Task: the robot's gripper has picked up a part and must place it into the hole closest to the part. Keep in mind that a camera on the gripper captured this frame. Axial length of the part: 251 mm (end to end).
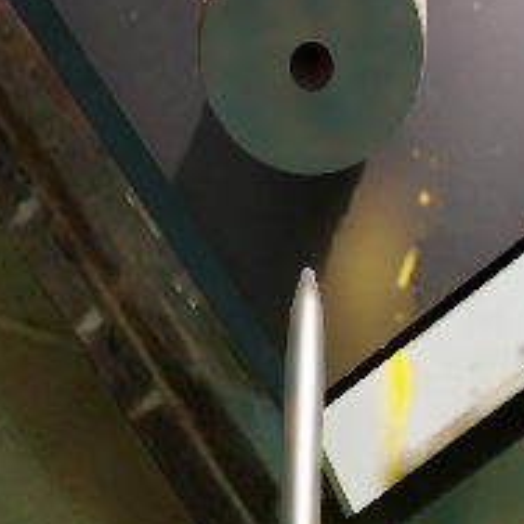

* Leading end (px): (307, 272)
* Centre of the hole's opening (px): (311, 67)
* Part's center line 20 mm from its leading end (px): (305, 426)
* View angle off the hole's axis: 35°
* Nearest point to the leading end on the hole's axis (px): (307, 271)
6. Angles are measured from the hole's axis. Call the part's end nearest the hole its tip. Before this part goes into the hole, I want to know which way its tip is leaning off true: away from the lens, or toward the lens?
Toward the lens
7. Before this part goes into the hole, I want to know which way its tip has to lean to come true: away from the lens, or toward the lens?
Away from the lens
